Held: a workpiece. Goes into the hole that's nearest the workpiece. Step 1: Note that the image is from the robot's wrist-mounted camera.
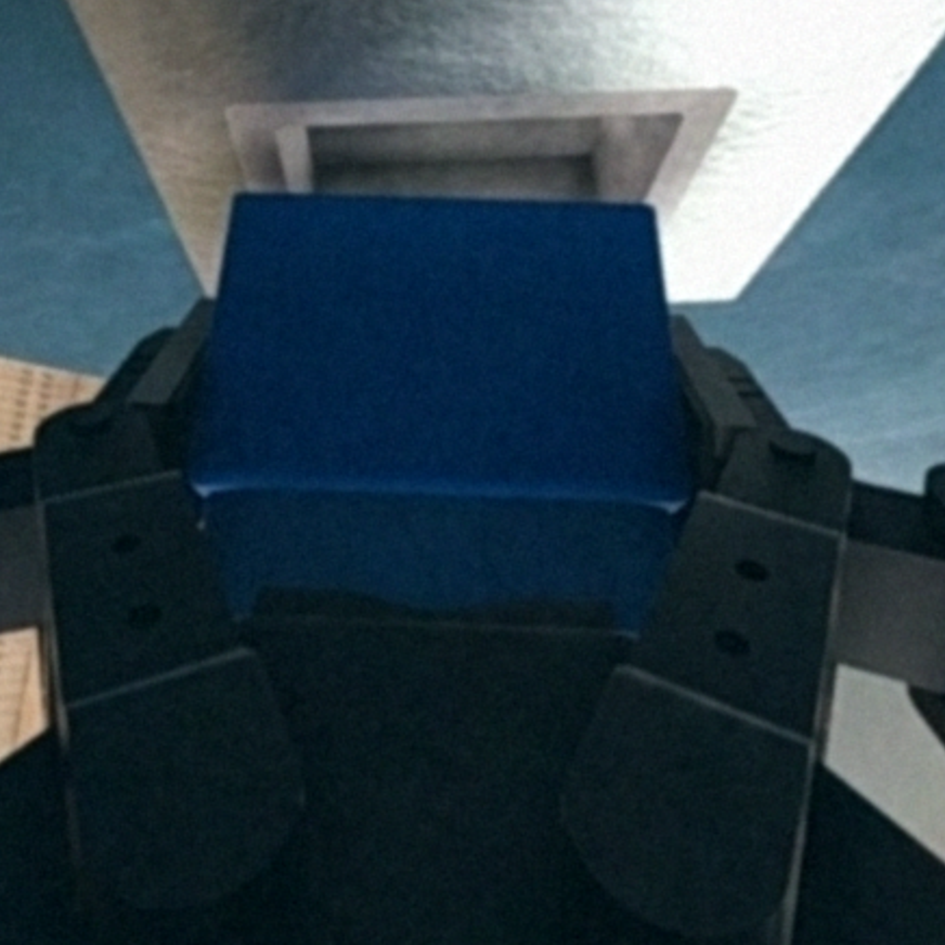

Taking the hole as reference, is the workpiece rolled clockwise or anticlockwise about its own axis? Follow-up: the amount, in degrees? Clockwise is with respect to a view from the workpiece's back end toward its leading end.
1° anticlockwise

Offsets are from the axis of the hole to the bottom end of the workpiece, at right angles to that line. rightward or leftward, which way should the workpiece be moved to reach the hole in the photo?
rightward

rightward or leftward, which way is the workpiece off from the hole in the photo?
leftward

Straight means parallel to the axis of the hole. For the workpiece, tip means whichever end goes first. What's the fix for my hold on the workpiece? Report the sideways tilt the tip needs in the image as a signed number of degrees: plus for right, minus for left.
-5°

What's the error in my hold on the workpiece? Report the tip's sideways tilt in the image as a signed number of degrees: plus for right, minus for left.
5°

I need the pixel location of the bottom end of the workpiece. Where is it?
(440, 276)

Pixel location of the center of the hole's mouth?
(470, 211)

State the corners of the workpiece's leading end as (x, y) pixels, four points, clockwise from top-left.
(230, 190), (658, 202), (593, 339), (283, 329)

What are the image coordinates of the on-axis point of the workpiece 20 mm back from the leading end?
(437, 394)

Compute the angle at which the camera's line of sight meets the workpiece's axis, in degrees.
69

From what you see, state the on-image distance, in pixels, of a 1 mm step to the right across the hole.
5.5

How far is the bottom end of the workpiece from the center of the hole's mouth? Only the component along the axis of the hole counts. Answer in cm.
1.17 cm

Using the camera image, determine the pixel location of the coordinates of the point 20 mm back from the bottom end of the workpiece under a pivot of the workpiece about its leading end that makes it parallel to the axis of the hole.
(448, 394)

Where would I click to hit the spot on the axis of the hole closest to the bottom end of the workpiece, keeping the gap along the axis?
(476, 272)

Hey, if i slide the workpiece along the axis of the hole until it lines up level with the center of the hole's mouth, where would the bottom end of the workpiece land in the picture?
(436, 215)
